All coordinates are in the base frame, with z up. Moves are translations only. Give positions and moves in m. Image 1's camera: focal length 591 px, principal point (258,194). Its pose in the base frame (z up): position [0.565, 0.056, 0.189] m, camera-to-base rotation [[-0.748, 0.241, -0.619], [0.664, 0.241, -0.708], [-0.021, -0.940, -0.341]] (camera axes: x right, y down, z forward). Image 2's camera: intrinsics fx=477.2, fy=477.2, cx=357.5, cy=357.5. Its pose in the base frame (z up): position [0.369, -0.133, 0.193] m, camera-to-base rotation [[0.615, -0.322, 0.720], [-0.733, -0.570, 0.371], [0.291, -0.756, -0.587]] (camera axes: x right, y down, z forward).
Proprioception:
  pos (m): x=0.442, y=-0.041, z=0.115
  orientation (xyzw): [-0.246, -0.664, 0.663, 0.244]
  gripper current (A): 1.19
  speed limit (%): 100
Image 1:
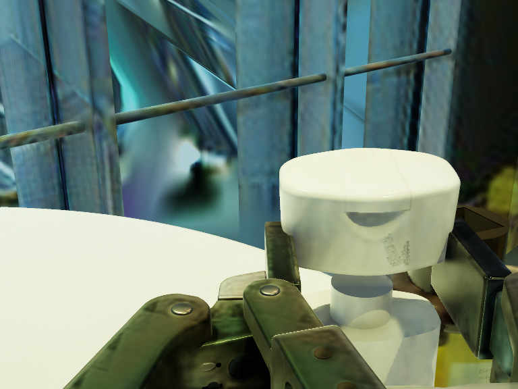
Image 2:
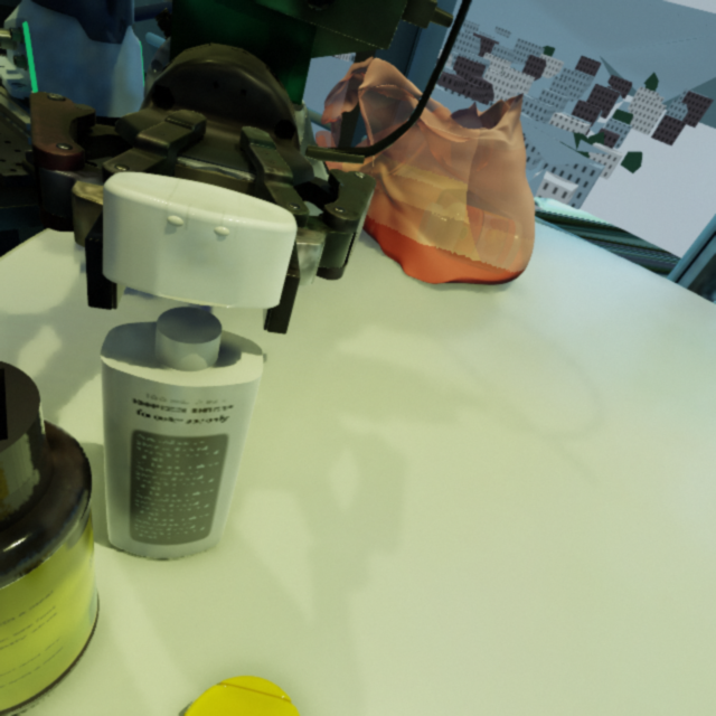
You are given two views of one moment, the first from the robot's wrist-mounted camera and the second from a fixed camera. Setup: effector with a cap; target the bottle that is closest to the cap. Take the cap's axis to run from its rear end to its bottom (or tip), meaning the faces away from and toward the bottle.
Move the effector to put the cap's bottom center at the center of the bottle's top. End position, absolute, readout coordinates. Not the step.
x=0.440, y=-0.043, z=0.102
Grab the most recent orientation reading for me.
[-0.246, -0.664, 0.663, 0.244]
